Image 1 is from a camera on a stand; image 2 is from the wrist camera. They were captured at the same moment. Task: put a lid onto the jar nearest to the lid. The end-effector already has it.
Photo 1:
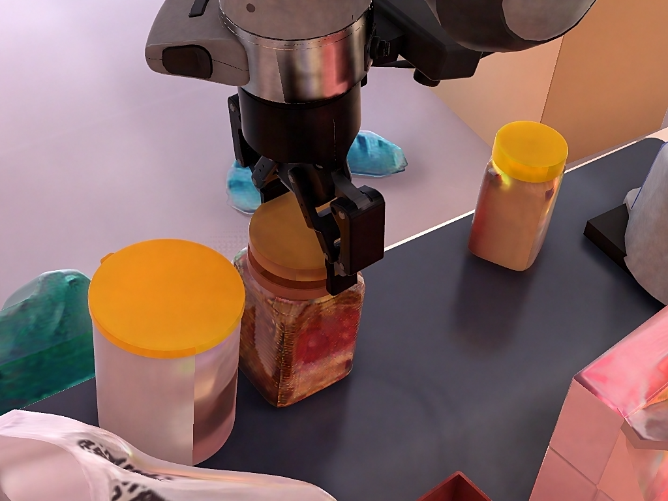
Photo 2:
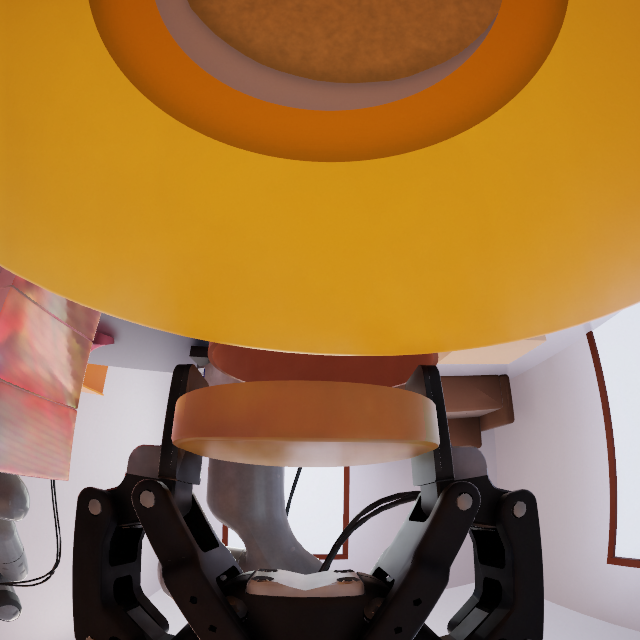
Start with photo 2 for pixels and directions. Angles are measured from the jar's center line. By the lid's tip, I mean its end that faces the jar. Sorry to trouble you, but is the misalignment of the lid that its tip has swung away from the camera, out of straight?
Yes
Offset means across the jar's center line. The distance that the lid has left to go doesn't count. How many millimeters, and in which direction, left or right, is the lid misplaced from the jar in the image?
4.9 mm, left
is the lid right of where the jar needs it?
no
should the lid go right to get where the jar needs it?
yes
